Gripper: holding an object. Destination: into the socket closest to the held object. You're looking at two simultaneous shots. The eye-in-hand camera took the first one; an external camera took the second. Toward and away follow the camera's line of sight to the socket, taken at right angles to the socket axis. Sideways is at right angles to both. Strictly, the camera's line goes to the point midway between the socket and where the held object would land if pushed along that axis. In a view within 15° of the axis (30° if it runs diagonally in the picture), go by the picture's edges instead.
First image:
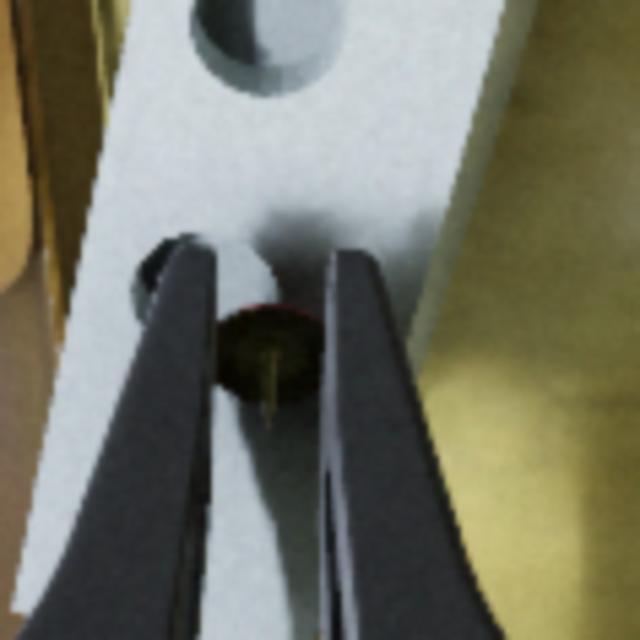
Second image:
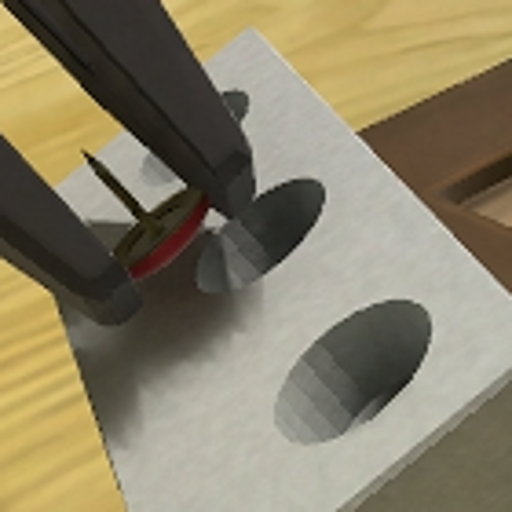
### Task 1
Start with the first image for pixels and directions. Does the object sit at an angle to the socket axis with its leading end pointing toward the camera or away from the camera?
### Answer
Toward

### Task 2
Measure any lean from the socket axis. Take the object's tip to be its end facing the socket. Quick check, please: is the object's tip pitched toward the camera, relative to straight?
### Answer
Yes

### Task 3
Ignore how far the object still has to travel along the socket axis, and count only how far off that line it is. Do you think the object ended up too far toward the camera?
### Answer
No

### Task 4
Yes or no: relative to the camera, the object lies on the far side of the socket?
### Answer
Yes
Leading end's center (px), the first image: (270, 338)
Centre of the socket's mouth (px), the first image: (204, 296)
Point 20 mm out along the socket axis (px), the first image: (194, 426)
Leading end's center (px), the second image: (174, 251)
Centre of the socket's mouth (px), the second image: (259, 234)
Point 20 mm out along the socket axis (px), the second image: (98, 46)
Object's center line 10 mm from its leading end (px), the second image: (88, 157)
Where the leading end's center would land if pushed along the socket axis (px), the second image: (198, 278)
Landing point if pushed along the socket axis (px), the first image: (270, 320)
